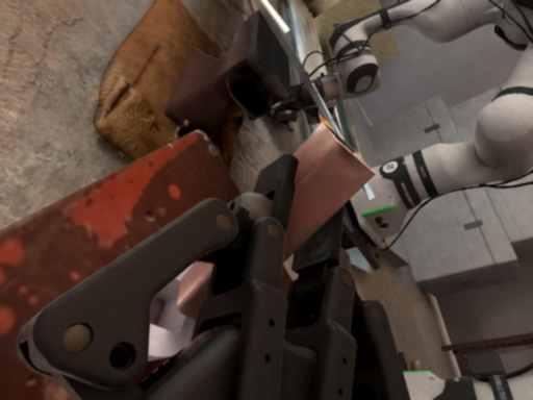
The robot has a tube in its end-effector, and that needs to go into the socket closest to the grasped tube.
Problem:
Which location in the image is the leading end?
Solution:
[198, 301]

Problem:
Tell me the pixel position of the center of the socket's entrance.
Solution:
[166, 301]

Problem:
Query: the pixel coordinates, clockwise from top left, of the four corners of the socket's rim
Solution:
[154, 269], [194, 287], [179, 334], [134, 317]

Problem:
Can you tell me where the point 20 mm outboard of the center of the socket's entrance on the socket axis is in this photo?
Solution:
[184, 293]

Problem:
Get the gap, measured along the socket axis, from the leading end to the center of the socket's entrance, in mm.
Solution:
9.0 mm

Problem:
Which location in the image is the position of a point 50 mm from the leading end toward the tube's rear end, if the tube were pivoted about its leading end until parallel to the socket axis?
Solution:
[256, 279]

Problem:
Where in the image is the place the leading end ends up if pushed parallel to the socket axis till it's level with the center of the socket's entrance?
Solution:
[190, 305]

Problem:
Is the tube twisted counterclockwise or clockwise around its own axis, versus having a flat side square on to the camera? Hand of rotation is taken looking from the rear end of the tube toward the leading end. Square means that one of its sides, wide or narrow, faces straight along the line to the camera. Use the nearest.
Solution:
counterclockwise

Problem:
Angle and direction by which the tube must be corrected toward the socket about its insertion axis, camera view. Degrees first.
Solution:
2° counterclockwise

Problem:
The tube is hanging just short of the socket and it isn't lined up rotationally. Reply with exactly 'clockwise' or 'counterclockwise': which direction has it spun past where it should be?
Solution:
clockwise

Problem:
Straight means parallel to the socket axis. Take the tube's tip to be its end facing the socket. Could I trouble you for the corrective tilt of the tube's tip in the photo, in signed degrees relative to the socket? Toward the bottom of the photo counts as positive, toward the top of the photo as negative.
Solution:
-19°

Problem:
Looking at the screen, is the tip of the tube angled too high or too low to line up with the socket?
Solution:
Too low

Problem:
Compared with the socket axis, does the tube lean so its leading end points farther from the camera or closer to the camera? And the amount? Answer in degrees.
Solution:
closer, 20°

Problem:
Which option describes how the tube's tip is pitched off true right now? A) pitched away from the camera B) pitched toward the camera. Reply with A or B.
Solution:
B

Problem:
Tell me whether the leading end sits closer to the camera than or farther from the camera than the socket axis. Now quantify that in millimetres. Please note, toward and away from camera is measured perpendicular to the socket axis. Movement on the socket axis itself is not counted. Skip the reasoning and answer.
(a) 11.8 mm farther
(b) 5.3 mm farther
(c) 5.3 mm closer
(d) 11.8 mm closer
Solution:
a

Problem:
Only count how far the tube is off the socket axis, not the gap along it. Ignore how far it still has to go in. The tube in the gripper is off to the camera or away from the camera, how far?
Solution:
Away from the camera, 11.8 mm.

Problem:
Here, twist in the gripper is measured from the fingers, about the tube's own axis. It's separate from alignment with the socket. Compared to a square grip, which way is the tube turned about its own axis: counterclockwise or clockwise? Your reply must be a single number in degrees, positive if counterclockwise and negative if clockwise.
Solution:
-1
